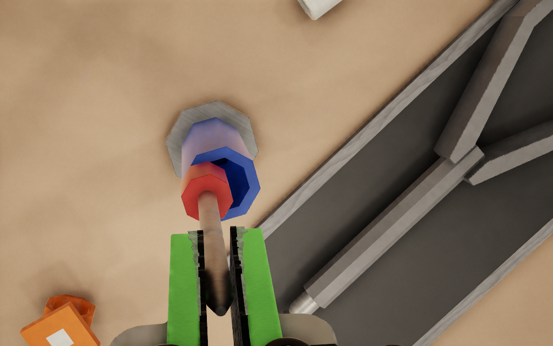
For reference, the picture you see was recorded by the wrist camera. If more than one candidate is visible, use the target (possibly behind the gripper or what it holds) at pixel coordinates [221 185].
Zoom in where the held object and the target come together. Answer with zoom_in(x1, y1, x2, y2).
zoom_in(140, 130, 280, 270)
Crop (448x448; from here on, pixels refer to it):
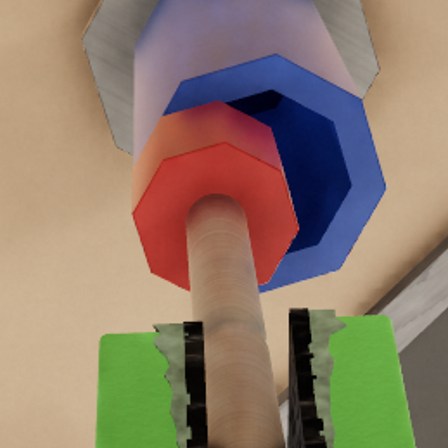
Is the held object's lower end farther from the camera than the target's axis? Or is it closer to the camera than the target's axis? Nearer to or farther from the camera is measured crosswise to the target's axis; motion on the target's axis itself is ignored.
Closer
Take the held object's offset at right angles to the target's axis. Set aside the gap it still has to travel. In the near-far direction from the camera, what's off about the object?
It's too near the camera.
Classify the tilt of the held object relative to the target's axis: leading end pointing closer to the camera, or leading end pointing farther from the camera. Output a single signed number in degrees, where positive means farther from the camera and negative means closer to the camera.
0
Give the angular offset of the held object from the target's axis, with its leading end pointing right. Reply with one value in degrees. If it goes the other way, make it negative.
0
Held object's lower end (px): (210, 174)
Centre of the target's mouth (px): (262, 177)
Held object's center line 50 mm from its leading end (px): (226, 305)
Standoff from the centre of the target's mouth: 1.0 mm
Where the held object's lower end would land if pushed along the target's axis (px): (210, 172)
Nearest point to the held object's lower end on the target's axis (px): (262, 179)
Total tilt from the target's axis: 1°
